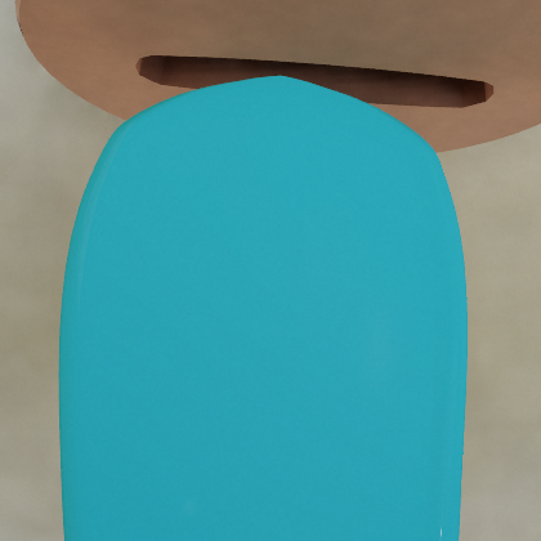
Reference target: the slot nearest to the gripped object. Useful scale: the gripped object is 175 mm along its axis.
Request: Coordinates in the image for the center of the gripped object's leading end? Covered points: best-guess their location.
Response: [276, 89]
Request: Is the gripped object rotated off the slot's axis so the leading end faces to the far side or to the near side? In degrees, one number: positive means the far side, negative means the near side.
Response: 8
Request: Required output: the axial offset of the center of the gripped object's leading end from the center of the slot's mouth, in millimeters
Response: 0.9
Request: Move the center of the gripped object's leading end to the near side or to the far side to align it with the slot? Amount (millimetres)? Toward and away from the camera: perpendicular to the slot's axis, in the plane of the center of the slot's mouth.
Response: 0.3 mm to the far side
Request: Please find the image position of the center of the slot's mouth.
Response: [318, 83]
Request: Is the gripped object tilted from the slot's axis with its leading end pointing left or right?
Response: left
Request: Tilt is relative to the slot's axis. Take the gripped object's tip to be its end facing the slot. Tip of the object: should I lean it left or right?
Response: Right.
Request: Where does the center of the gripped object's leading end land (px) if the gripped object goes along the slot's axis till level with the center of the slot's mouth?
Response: [277, 79]
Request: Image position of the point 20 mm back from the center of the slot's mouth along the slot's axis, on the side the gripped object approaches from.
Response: [308, 358]
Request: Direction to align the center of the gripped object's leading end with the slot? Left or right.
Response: right
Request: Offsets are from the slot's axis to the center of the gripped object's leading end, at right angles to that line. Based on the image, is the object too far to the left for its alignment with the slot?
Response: Yes
